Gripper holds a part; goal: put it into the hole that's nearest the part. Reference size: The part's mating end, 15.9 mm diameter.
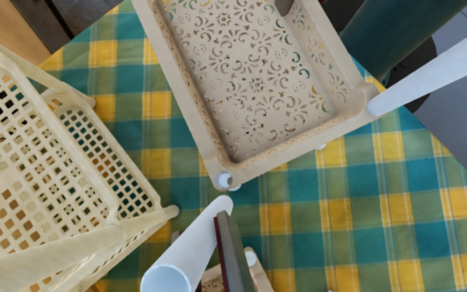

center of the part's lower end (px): (223, 204)
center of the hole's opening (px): (223, 179)
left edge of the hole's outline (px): (214, 179)
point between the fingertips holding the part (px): (205, 230)
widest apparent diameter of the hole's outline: 19 px
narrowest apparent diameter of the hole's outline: 18 px
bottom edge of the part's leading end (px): (224, 213)
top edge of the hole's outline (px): (223, 170)
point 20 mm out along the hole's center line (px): (222, 179)
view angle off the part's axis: 16.5°
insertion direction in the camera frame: [0.02, 0.15, 0.99]
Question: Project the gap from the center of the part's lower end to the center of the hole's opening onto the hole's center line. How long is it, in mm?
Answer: Hard to tell when looking along the axis: about 0 to 20 mm. A side view would help.
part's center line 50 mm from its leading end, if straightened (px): (218, 210)
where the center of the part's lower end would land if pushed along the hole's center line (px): (225, 202)
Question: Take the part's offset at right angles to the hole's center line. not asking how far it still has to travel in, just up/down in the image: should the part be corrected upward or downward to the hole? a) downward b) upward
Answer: b
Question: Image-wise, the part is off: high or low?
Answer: Low
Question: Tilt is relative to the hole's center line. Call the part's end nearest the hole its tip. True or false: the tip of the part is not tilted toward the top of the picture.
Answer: False
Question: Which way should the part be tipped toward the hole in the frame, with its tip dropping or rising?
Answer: dropping
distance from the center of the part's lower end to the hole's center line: 20.0 mm
